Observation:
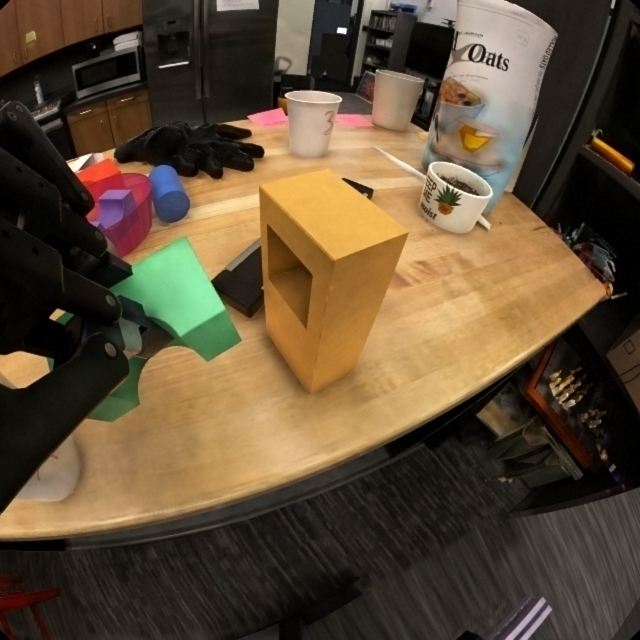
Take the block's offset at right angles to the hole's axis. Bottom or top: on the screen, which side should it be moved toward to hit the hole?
bottom

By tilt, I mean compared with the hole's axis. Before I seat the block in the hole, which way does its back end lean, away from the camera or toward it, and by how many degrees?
Away from the camera, by 6 degrees.

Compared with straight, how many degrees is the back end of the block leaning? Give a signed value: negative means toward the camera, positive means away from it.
+6°

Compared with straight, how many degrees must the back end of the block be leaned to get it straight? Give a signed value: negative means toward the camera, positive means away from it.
-6°

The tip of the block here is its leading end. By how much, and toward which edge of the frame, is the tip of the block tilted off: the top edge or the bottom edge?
6° toward the top edge

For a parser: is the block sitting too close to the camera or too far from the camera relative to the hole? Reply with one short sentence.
It is too close to the camera.

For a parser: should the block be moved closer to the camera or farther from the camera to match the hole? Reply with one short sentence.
It should be moved farther from the camera.

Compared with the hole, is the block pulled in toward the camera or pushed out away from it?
Pulled in
